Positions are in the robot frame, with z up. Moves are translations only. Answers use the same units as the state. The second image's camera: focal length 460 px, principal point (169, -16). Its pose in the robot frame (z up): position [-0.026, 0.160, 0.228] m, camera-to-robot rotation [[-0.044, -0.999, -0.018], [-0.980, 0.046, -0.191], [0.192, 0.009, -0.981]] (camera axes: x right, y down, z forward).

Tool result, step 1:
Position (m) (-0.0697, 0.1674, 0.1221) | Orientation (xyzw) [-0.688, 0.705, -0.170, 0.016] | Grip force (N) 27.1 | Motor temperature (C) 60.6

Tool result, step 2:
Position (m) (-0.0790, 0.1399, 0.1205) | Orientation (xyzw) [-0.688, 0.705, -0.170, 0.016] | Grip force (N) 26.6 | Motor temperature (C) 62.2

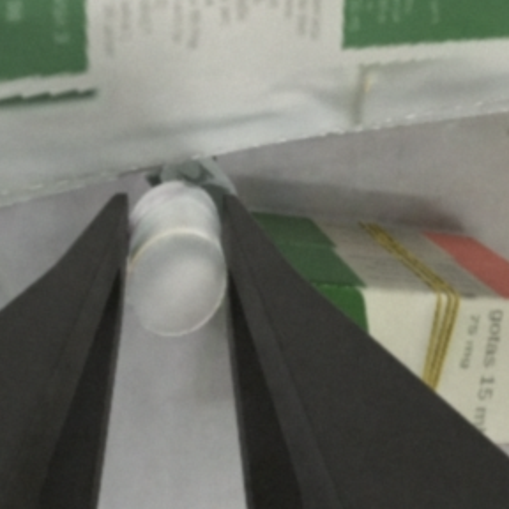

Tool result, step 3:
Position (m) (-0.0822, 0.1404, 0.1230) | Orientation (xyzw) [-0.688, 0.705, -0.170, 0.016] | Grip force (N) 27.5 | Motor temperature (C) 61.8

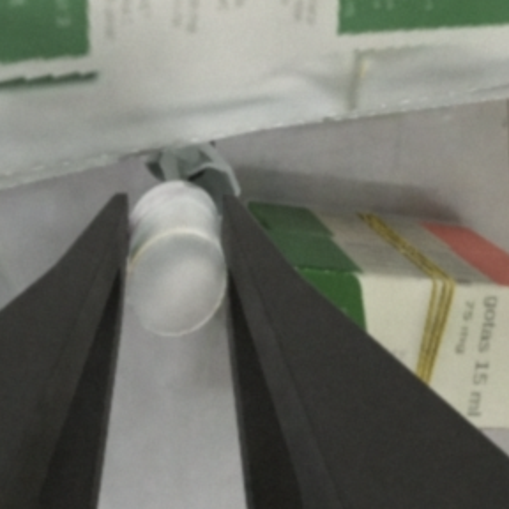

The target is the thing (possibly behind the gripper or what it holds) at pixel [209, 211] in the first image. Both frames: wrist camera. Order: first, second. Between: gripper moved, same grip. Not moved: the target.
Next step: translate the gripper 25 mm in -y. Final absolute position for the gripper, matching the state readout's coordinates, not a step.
(-0.0822, 0.1154, 0.1230)
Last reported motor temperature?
61.8 C
